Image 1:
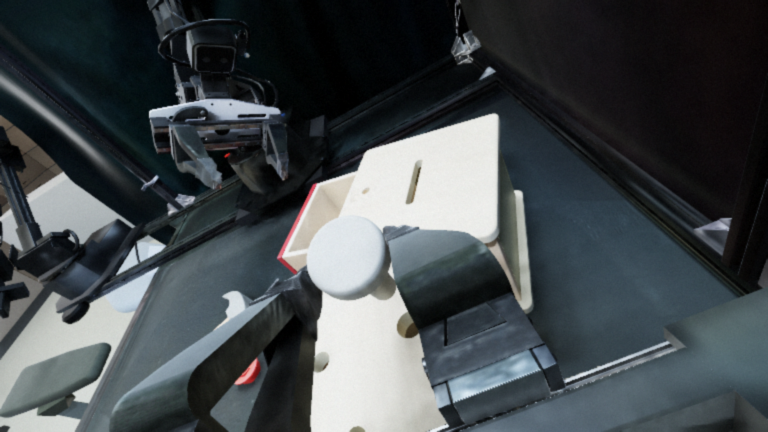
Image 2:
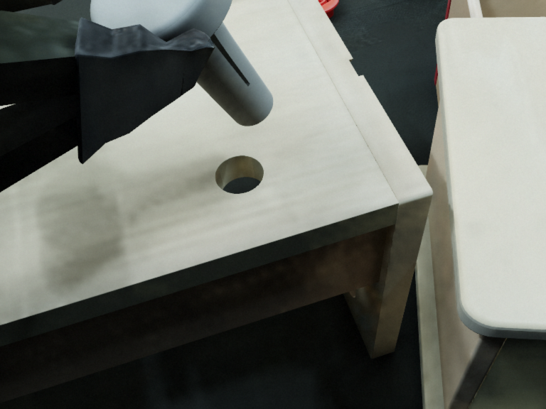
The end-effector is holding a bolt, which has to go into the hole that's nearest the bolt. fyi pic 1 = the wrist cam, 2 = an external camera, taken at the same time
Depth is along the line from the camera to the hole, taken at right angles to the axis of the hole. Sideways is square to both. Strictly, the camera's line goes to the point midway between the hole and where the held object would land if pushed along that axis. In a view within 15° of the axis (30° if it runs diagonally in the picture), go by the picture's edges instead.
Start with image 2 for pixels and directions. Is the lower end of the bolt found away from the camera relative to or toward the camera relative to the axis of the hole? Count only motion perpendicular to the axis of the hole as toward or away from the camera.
away

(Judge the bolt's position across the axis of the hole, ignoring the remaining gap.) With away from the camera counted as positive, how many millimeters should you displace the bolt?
-2.6 mm

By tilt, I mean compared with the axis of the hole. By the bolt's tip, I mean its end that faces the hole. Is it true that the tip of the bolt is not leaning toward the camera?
Yes

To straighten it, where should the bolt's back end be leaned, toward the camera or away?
It should be leaned away from the camera.
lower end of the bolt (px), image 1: [384, 287]
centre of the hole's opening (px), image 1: [410, 324]
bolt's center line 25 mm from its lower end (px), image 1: [368, 274]
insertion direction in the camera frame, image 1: [0.45, 0.66, 0.60]
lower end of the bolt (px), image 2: [252, 106]
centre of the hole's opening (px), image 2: [239, 174]
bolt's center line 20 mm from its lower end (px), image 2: [222, 69]
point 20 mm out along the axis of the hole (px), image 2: [230, 133]
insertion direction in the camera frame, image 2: [0.09, 0.59, 0.80]
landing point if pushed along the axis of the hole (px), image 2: [262, 164]
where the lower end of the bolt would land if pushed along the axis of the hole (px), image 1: [405, 312]

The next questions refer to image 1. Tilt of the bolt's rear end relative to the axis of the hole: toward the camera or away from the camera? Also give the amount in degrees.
21° toward
